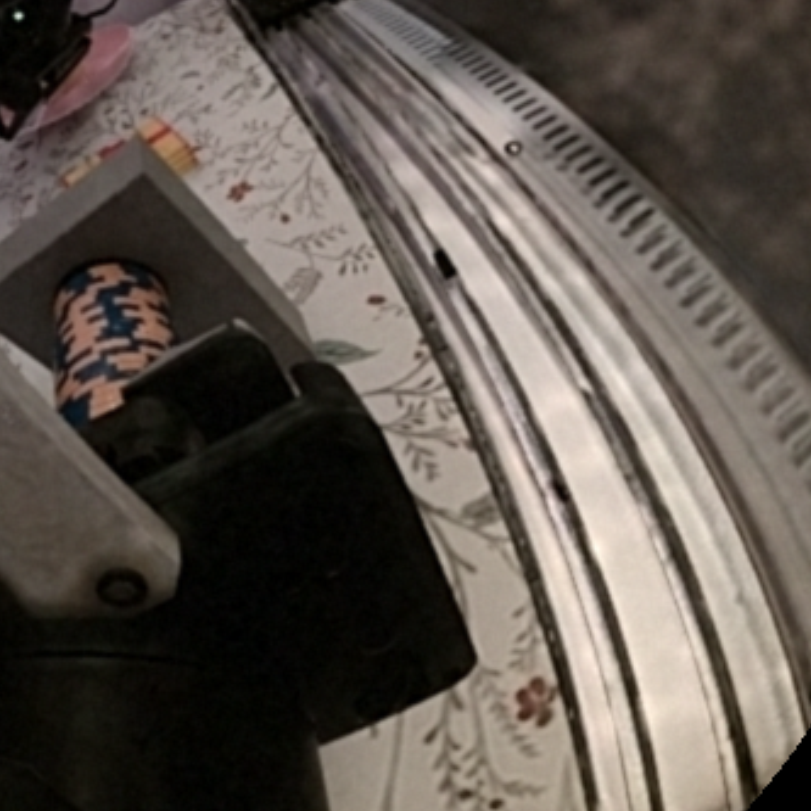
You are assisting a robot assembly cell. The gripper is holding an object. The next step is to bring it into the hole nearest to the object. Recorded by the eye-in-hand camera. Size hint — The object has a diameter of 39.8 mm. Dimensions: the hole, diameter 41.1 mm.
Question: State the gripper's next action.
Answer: Swing the object's tail end 4 degrees left and 9 degrees away from the camera, pivoting on its leading end. Then guide it straight in.
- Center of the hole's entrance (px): [111, 303]
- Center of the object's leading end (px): [111, 315]
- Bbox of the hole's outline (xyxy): [53, 256, 170, 345]
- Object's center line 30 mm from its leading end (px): [120, 369]
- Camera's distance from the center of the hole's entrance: 21.0 cm
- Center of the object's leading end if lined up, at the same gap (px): [112, 315]
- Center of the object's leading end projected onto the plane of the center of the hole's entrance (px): [111, 303]
